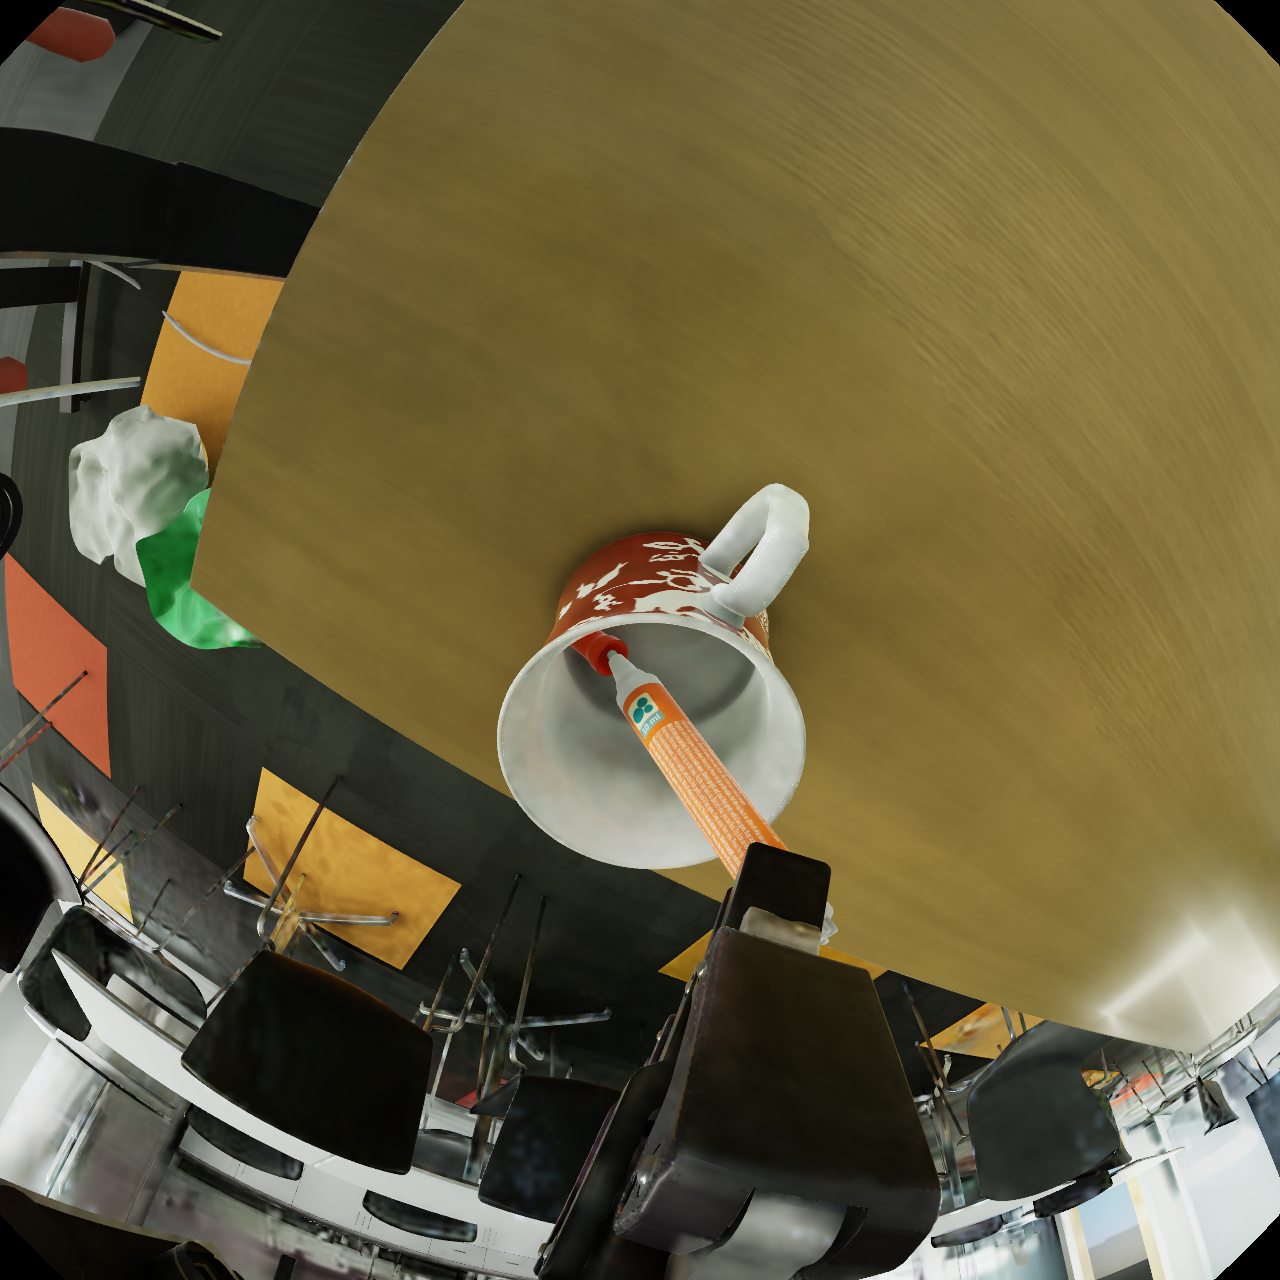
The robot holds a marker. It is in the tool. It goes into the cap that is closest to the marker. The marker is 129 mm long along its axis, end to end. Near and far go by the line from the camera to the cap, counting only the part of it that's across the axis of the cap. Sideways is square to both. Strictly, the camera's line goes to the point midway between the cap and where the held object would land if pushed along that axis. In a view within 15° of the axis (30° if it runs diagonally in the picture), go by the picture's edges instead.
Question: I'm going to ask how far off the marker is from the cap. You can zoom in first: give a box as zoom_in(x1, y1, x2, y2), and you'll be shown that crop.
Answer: zoom_in(540, 590, 660, 710)
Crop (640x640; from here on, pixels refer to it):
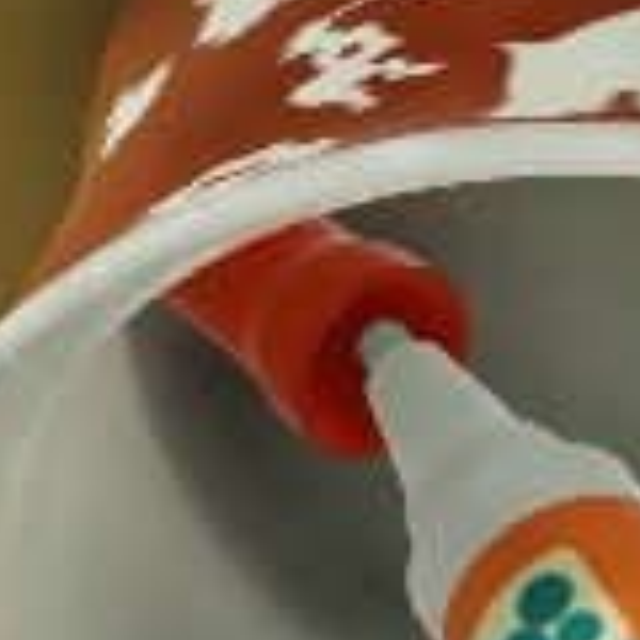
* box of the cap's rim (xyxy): [309, 282, 455, 443]
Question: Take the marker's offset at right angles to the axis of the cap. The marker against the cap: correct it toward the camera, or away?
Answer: away
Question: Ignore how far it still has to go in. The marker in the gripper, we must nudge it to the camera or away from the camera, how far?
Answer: Away from the camera, 4.3 mm.
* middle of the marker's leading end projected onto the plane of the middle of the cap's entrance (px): (358, 322)
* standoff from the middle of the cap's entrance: 0.26 cm
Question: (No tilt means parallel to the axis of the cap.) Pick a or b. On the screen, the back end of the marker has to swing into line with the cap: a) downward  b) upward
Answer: b
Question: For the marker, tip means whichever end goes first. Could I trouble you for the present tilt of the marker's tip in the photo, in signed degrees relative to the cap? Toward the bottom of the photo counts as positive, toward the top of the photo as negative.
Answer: -12.8°
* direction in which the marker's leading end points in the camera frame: [-0.42, -0.53, 0.74]
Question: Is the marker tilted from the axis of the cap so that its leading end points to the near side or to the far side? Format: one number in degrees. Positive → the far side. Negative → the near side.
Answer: 3.0
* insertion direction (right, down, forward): [-0.59, -0.38, 0.71]
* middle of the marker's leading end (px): (378, 336)
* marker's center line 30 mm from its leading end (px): (559, 595)
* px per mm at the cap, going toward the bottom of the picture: 13.9
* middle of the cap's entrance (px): (383, 363)
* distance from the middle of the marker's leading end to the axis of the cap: 0.45 cm
